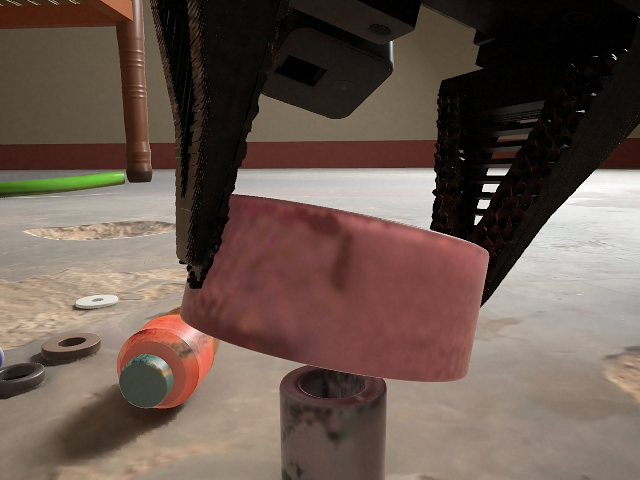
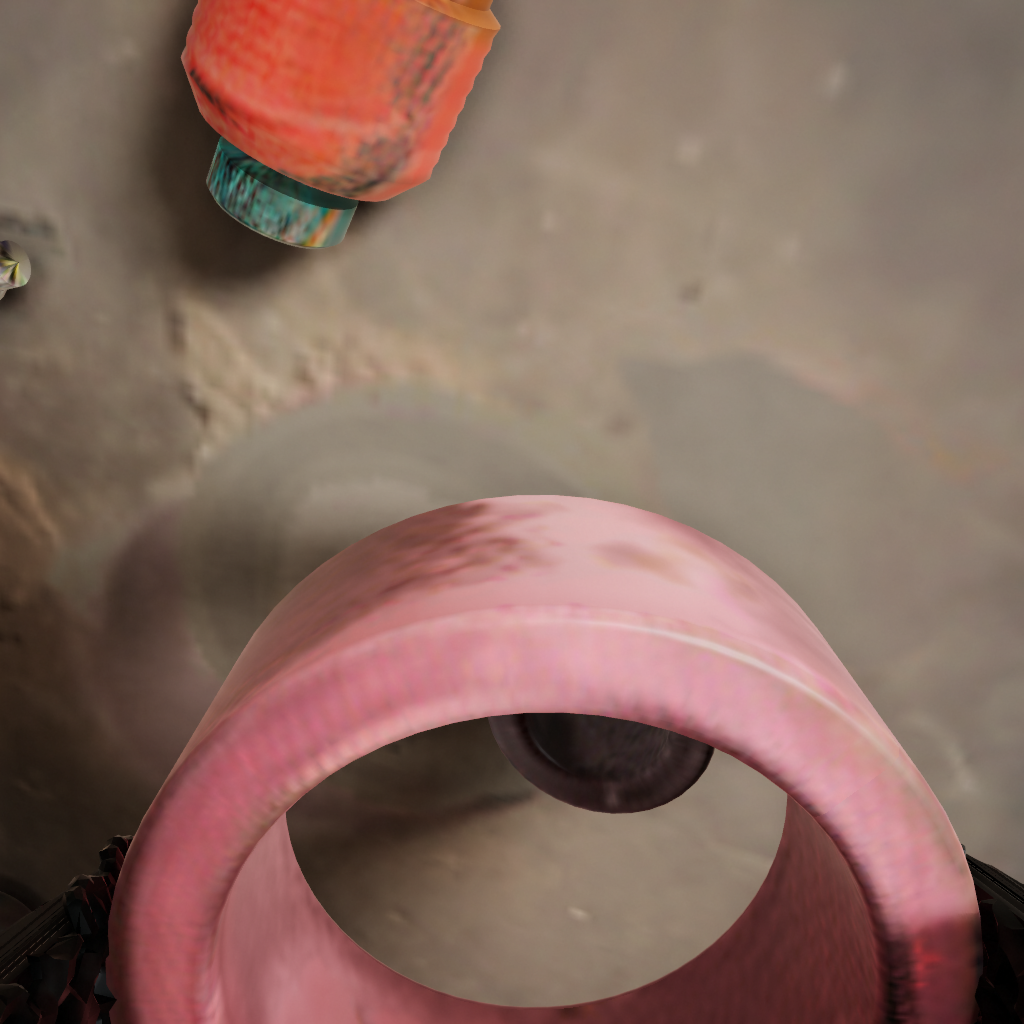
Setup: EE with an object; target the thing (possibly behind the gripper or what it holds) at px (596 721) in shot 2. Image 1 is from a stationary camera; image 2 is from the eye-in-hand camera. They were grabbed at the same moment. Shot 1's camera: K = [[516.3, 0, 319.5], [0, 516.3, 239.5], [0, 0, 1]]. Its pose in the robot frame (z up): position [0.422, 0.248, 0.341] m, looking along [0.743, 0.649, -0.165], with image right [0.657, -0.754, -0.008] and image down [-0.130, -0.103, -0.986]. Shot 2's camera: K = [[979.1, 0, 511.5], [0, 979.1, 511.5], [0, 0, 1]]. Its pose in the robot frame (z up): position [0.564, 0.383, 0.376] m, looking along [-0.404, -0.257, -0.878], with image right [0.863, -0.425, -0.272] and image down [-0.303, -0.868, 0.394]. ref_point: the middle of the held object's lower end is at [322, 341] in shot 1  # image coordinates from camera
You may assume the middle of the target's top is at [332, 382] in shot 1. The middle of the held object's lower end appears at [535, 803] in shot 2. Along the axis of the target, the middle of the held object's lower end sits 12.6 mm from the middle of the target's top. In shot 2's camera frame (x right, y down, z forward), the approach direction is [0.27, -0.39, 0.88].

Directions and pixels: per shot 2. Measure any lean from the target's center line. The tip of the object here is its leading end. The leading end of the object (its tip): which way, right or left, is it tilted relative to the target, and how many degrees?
Left, 13.5°
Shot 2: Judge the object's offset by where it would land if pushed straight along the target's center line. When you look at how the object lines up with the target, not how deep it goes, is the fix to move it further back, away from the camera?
No
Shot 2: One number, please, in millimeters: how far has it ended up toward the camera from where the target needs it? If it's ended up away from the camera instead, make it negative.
-4 mm
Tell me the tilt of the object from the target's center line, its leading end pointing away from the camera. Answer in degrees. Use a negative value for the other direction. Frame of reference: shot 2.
10.5
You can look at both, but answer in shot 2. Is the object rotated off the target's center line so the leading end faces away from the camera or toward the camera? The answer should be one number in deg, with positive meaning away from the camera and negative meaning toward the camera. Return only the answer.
10.5
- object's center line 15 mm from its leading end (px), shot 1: [334, 281]
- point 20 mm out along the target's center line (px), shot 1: [332, 307]
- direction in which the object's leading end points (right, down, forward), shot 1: [-0.20, 0.98, -0.05]
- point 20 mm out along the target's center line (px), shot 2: [556, 838]
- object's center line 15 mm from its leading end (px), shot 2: [539, 897]
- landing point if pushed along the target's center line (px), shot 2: [562, 733]
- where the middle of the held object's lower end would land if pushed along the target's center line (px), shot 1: [322, 388]
